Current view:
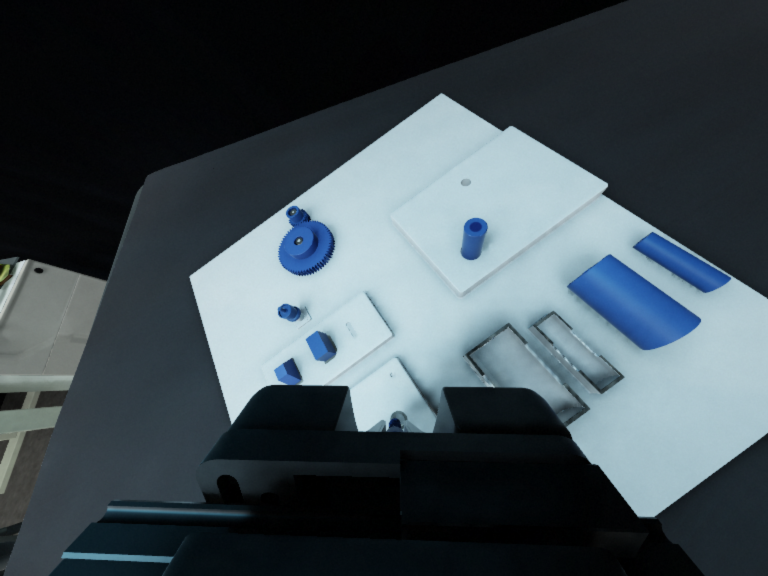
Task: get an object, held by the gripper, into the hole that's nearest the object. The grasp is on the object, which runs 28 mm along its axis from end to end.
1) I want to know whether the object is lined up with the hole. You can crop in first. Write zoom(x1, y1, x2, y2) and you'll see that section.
zoom(340, 380, 440, 480)
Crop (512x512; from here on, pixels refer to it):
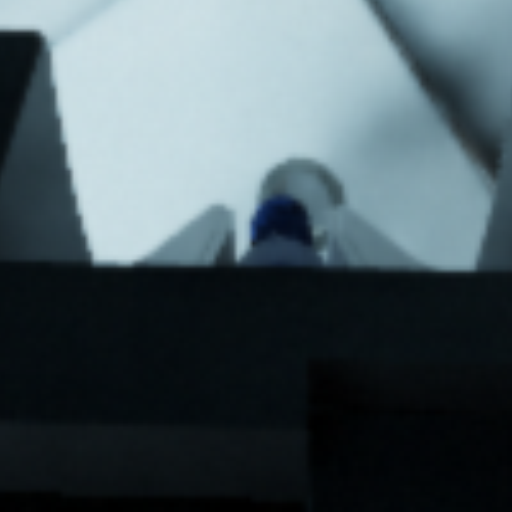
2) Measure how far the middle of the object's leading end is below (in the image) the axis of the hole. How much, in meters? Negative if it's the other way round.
0.000
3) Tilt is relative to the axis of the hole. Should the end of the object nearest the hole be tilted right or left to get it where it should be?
right
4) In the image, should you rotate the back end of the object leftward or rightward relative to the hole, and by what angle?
Leftward, 11°
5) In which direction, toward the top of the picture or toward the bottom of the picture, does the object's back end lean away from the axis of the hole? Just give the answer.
Down
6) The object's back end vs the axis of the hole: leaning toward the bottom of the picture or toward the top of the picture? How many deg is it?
10° down
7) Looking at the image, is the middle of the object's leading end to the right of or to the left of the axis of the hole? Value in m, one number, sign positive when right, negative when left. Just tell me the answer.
0.000
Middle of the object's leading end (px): (280, 227)
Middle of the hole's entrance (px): (301, 205)
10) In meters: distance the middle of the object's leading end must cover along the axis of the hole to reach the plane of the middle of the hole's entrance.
Hard to tell from nearly end-on: probably 0.010 to 0.031 m. A side view would settle it.
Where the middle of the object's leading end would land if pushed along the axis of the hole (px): (301, 208)
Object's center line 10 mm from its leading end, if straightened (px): (265, 242)
